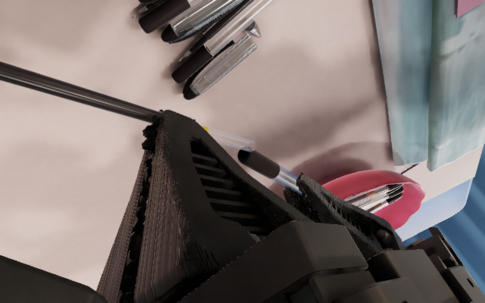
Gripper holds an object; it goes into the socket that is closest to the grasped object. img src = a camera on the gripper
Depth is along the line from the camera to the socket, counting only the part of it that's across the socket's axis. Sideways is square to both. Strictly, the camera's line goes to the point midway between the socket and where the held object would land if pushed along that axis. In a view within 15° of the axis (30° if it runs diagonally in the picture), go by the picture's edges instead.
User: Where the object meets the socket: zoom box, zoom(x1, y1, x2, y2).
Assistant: zoom(170, 90, 270, 190)
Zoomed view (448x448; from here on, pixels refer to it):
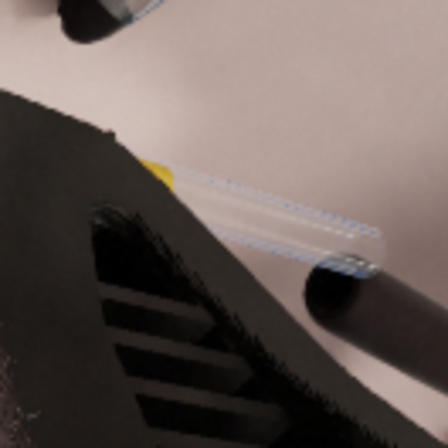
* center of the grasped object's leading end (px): [367, 252]
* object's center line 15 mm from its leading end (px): [273, 224]
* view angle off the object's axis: 42°
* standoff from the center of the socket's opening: 2.5 mm
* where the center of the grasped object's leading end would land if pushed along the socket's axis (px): [380, 261]
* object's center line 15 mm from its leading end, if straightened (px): [281, 198]

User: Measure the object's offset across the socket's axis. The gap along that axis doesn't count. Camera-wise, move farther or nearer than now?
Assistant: Farther

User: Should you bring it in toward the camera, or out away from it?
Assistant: Out away from it

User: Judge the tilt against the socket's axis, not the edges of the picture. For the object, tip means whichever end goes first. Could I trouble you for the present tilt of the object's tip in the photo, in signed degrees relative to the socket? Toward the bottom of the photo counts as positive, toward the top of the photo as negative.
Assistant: -10°

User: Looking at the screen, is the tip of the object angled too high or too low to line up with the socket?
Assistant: Too high
